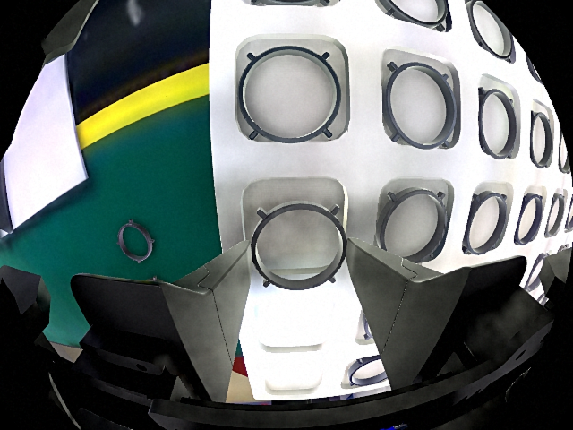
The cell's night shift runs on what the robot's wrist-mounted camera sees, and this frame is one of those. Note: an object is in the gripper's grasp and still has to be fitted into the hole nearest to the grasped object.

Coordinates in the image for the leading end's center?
x=298, y=245
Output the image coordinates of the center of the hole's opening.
x=295, y=229
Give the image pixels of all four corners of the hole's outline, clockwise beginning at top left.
x=238, y=178, x=349, y=176, x=342, y=271, x=247, y=276
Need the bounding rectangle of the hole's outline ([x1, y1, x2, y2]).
[238, 176, 349, 276]
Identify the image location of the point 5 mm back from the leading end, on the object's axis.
x=299, y=249
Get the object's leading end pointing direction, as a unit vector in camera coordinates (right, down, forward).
[-0.05, -0.31, 0.95]
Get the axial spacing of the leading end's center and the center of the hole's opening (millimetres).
1.9 mm
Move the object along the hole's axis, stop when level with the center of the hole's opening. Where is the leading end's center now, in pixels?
x=298, y=243
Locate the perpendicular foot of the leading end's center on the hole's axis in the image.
x=295, y=231
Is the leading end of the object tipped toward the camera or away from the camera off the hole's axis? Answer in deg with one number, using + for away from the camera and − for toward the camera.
0.6
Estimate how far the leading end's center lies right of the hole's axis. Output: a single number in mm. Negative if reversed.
0.1
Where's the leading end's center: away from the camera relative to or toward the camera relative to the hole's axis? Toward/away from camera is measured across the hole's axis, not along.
away
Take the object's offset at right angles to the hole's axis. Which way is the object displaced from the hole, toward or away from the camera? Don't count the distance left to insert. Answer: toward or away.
away
